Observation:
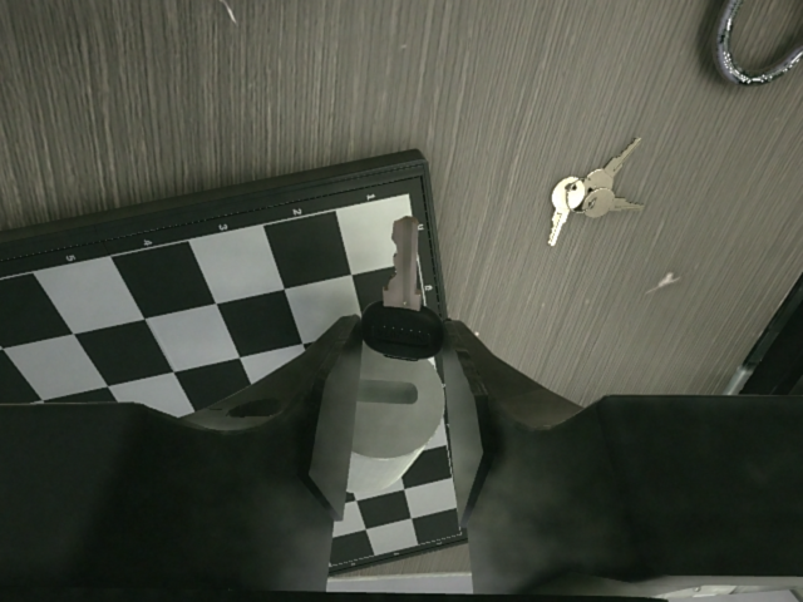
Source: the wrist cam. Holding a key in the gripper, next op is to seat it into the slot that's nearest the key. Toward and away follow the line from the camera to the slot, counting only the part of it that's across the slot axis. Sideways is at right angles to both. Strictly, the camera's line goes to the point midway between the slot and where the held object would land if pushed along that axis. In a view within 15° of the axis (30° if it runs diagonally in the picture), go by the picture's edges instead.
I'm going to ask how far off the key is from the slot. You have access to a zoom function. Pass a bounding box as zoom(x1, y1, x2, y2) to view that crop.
zoom(320, 170, 590, 440)
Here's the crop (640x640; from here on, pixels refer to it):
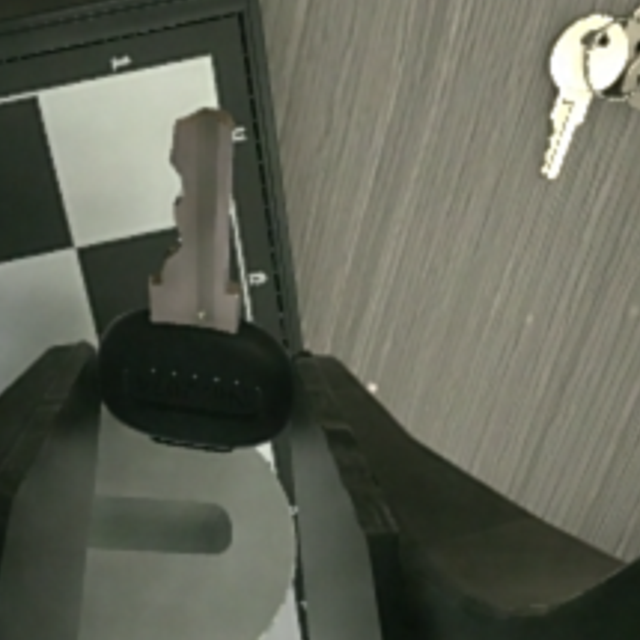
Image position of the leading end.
(194, 434)
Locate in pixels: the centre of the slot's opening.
(143, 524)
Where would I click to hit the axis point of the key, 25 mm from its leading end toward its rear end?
(195, 336)
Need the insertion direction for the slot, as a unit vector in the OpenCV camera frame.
[-0.23, 0.58, 0.78]
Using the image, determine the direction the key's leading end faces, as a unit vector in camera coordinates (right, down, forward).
[0.00, 0.59, 0.81]
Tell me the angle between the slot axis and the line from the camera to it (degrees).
27°
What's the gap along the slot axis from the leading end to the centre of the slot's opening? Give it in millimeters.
30 mm
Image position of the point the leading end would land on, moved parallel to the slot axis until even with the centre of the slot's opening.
(153, 523)
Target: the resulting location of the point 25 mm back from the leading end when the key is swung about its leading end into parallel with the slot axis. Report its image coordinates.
(239, 337)
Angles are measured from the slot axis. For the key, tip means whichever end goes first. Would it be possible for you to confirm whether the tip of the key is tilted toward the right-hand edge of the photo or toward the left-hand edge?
It is tilted toward the right-hand edge.
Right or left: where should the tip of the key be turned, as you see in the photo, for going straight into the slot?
left
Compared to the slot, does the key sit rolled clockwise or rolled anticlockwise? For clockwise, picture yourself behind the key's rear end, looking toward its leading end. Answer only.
clockwise
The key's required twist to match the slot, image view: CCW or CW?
CCW
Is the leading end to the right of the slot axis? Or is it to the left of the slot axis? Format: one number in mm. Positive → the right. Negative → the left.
2
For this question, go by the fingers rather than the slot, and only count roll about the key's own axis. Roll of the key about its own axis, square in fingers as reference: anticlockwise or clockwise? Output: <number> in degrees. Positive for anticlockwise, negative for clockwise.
-9
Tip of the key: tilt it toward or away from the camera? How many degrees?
Toward, 5°
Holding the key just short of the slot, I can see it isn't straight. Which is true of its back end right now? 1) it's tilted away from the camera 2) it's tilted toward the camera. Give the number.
2
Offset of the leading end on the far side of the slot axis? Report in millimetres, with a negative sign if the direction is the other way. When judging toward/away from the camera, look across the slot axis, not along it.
1
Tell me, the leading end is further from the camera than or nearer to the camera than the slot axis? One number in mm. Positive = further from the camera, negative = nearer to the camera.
1
